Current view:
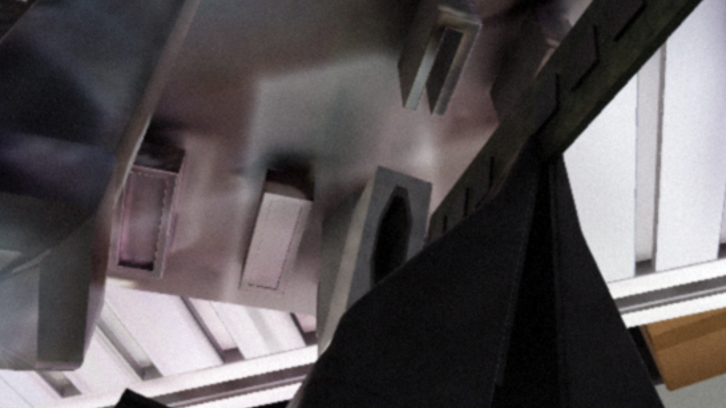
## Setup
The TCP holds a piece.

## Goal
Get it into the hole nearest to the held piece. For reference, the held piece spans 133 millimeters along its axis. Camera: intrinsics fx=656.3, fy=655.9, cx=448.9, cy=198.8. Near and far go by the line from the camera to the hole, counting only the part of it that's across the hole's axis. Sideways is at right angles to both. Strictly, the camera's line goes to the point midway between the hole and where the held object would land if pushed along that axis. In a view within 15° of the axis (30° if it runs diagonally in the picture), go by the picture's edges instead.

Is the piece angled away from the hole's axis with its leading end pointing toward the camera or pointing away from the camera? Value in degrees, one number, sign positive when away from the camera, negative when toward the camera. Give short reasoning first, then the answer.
Leading end at x=426, y=260
50 mm back along its center line: x=509, y=158
If it were straight, that would be at x=502, y=164
The difference has a component of 9.9 px away from the camera
At about 3.02 px/mm, that's 9.9 / 3.02 = 3.3 mm
Its rear end leans asin(3.3 / 50) = 4° that way, so its leading end points toward the camera
Answer: -4
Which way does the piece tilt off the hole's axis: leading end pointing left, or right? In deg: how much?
left, 1 deg
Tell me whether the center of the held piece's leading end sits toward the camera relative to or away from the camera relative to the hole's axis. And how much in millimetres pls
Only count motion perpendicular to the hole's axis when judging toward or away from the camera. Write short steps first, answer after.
Leading end at x=426, y=260, hole at x=391, y=243
Gap along the axis ≈ 14.2 mm
Pushed straight in, it lands at x=410, y=280
Its miss has a component of 18.6 px toward the camera
Scale that way ≈ 2.72 px/mm
Offset = 18.6 / 2.72 = 6.8 mm
Answer: toward, 6.8 mm
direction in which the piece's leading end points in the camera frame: [-0.42, 0.55, 0.73]
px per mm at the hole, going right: 3.2
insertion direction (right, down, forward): [-0.38, 0.52, 0.77]
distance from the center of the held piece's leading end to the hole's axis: 13.4 mm
